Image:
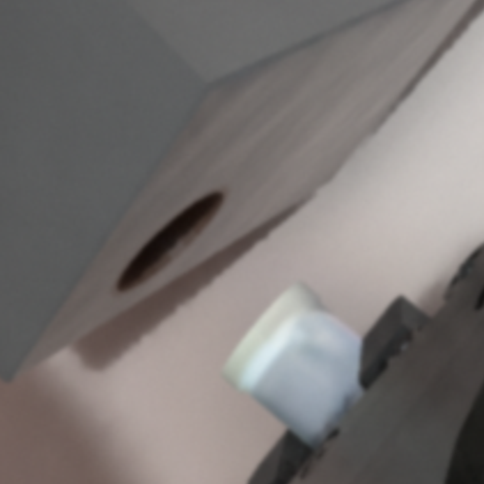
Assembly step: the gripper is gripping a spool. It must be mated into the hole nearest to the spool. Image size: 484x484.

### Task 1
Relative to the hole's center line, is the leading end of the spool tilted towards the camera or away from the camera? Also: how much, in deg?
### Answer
0 degrees

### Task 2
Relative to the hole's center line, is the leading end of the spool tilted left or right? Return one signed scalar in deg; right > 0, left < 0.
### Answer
-6

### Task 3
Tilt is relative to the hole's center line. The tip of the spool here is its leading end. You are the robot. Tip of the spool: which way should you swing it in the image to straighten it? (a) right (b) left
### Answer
a

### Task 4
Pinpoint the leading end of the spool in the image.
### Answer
[261, 328]

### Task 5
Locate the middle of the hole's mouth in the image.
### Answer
[171, 241]

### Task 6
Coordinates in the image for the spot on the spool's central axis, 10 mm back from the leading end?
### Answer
[324, 382]

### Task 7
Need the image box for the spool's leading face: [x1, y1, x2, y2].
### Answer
[220, 280, 301, 377]

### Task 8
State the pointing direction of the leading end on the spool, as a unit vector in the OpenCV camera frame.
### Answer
[-0.77, -0.61, 0.16]

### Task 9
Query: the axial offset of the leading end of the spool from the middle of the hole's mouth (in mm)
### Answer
16 mm

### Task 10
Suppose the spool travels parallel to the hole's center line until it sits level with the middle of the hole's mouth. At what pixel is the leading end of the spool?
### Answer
[173, 235]

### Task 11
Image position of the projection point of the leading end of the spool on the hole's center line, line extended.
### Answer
[258, 334]

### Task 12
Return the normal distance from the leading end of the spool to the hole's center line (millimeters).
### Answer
2 mm
